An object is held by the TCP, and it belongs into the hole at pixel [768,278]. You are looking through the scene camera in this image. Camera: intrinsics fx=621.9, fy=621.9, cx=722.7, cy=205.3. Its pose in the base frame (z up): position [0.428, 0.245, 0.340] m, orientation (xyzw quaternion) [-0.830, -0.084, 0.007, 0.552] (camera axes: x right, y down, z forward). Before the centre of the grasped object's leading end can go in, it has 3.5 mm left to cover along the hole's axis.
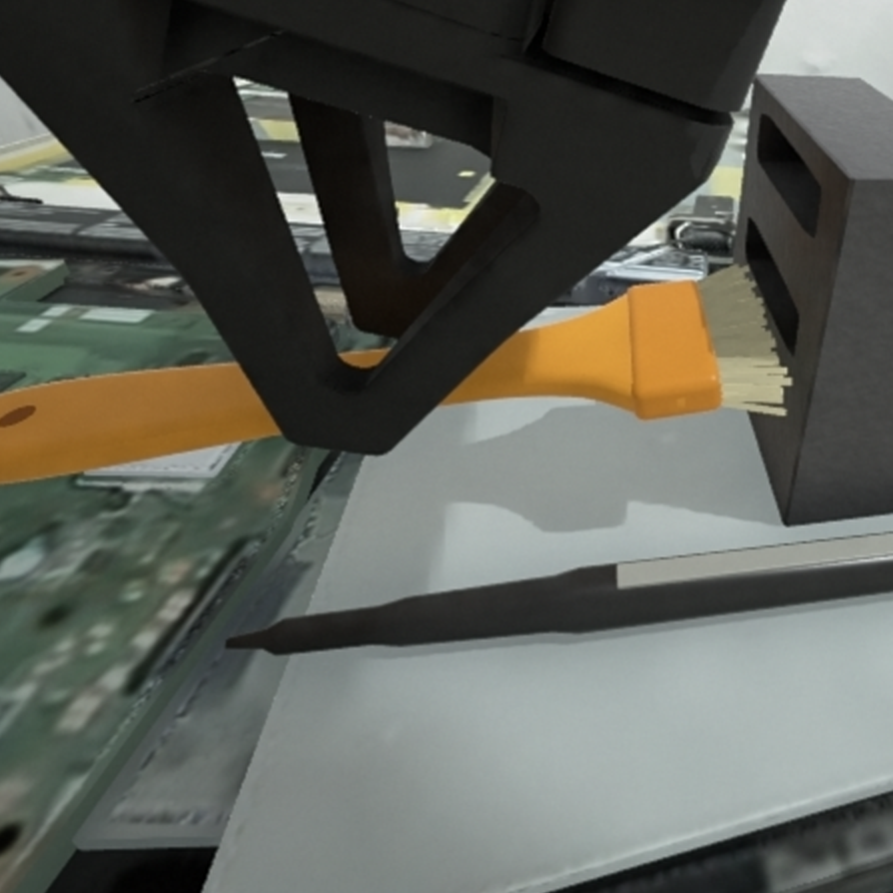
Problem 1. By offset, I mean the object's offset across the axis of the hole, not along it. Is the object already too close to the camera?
Yes
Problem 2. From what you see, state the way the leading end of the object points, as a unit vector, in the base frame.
[0.94, 0.31, 0.12]
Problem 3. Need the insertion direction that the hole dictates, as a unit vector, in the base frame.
[0.94, 0.34, 0.00]
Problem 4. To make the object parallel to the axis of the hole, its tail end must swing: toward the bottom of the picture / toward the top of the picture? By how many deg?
up, 5°
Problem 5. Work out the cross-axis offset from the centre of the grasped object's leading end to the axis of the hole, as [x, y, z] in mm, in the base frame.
[-4.8, 13.2, 2.5]
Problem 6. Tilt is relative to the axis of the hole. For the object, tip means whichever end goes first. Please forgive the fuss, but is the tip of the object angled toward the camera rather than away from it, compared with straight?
Yes
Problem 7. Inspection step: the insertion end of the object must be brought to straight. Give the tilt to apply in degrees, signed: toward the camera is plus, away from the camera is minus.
-6°
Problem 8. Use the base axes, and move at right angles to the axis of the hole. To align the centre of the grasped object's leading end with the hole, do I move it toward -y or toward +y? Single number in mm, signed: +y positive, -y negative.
+13.2
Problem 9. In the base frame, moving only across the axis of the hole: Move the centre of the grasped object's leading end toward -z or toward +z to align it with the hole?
+z
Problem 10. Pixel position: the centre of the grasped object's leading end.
(768, 328)
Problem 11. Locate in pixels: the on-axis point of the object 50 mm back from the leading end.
(494, 365)
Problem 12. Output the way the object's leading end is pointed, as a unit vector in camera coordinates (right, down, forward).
[0.99, -0.10, 0.13]
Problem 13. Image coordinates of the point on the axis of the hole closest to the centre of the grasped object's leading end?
(751, 279)
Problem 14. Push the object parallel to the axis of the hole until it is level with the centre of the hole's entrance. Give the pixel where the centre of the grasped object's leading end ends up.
(786, 327)
